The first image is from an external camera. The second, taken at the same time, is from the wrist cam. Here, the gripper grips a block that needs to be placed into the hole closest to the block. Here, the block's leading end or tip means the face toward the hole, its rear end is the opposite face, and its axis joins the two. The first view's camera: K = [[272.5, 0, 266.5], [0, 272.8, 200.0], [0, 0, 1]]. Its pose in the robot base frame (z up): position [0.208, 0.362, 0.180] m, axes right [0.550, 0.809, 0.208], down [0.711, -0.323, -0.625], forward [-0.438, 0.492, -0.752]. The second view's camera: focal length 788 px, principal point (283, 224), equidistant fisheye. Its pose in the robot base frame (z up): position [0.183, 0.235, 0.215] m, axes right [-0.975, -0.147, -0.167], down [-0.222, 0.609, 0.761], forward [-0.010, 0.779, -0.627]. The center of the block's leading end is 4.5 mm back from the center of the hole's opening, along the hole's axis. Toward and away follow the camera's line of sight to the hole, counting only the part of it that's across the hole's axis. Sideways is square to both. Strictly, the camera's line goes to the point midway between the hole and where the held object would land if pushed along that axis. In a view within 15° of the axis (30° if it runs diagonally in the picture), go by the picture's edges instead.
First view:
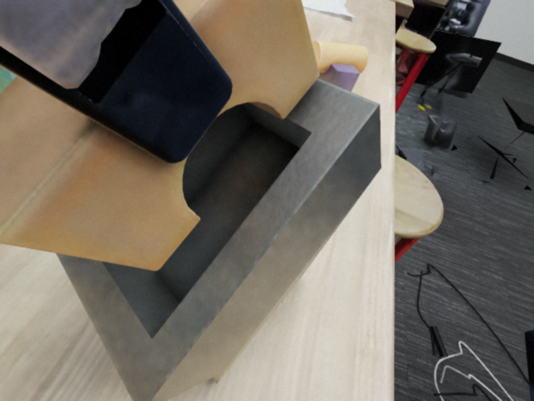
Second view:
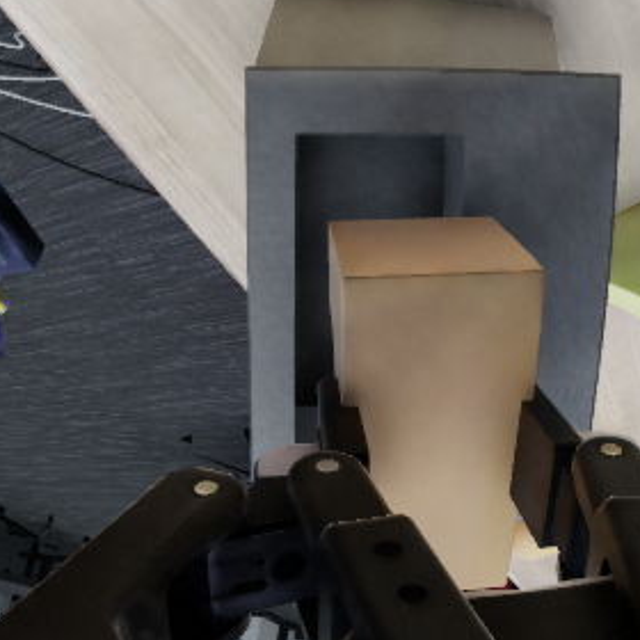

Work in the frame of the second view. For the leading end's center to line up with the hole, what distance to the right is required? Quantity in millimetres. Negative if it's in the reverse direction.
-0.3
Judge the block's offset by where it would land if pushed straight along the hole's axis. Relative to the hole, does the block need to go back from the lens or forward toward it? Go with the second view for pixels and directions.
Forward toward the lens, 18.1 mm.
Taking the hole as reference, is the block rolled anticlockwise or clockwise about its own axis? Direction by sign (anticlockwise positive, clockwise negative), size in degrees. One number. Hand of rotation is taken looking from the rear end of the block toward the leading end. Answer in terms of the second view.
+1
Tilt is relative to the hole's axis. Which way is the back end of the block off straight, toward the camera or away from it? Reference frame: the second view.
Away from the camera, by 5°.
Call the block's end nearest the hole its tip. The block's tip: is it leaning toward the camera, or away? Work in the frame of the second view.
toward
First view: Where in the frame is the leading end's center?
(204, 144)
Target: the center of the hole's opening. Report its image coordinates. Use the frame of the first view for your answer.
(194, 200)
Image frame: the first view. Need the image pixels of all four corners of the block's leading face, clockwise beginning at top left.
(240, 45), (321, 75), (158, 273), (103, 203)
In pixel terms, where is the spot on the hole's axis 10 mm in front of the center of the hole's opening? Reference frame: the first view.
(173, 190)
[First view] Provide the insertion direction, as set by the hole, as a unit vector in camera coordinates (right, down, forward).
[0.38, 0.29, 0.88]
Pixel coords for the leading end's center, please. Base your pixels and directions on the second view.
(406, 369)
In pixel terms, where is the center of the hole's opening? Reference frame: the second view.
(377, 297)
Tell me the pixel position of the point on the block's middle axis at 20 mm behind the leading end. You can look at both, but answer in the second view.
(420, 409)
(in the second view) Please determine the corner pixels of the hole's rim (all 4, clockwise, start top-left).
(294, 132), (465, 134), (449, 441), (294, 444)
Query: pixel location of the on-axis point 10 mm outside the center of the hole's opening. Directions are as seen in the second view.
(382, 309)
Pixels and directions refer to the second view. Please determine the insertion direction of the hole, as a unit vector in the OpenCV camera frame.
[0.01, -0.19, 0.98]
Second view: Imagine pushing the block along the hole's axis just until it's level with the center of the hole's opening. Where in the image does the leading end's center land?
(403, 362)
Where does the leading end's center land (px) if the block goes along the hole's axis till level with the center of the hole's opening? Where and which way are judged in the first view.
(212, 150)
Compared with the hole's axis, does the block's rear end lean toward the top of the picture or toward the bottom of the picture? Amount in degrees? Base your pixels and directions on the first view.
up, 5°
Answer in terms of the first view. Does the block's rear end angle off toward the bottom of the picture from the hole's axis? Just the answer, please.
no
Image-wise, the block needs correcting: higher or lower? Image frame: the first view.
Lower
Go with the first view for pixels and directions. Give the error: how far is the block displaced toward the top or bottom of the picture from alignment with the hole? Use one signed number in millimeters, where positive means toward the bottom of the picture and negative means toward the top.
-17.4 mm
